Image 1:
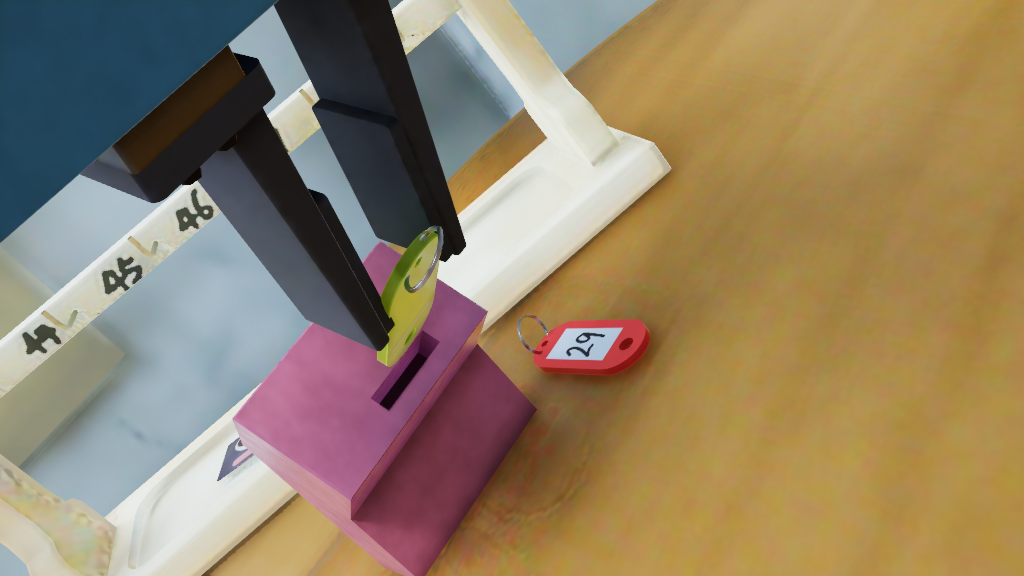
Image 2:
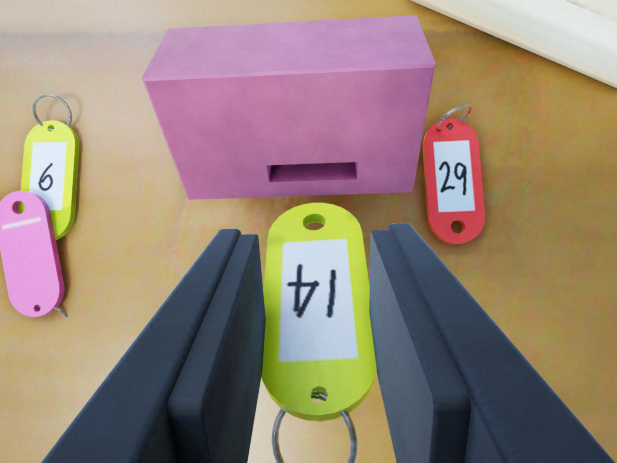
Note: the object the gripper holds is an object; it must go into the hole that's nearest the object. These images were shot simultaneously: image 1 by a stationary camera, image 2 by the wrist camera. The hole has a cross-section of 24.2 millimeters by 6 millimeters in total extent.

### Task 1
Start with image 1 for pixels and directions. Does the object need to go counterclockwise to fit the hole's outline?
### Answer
No
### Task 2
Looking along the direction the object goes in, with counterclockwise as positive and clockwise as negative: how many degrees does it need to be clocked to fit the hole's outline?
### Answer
-2°
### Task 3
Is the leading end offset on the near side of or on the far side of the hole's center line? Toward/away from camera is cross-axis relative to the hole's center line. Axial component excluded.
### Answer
Far side
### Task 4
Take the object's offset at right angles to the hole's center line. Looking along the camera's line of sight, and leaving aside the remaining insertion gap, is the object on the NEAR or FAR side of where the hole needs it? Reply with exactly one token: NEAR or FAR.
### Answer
FAR
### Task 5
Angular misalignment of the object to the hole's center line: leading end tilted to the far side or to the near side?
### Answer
Near side
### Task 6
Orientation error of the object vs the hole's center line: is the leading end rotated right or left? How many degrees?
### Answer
1° right
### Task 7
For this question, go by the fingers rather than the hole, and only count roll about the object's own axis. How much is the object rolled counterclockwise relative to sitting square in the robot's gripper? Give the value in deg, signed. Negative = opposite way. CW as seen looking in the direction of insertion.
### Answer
3
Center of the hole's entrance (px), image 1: (405, 369)
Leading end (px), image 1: (404, 344)
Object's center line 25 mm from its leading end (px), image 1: (408, 302)
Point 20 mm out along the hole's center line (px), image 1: (410, 343)
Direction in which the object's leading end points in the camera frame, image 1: [-0.14, 0.45, 0.88]
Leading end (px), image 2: (314, 207)
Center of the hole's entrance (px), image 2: (312, 172)
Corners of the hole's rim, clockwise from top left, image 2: (266, 165), (357, 161), (356, 179), (269, 182)
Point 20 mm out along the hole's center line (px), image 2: (311, 227)
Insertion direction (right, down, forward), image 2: [0.01, -0.75, 0.66]
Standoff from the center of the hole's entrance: 15.1 mm
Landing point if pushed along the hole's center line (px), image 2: (314, 166)
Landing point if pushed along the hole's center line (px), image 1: (401, 364)
